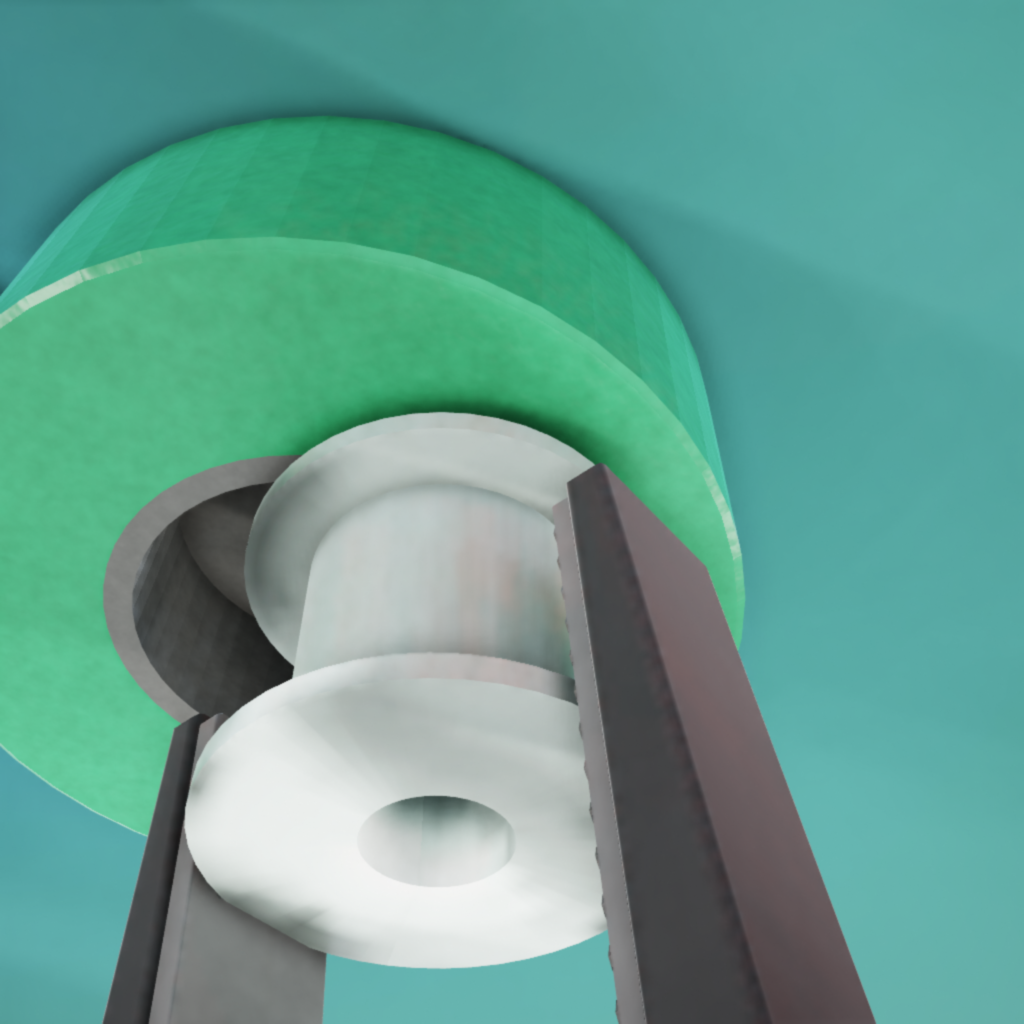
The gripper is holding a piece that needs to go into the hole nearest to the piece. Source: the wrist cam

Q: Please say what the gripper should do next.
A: Swing the piece's back end 3 deg left and 2 deg toward the camera, pivoting on its leading end. Move the piece 14.8 mm left and 16.7 mm away from the camera. Then push it straight in.
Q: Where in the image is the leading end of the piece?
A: (446, 572)
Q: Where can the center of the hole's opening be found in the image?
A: (322, 632)
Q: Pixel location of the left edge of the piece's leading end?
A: (247, 547)
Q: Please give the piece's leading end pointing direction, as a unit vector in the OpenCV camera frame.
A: [-0.02, -0.65, 0.76]
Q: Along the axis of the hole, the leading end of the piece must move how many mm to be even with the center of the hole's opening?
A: 3.0 mm
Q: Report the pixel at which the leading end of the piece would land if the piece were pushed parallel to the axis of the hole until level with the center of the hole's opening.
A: (448, 557)
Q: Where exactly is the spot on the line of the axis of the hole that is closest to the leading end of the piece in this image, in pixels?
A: (318, 648)
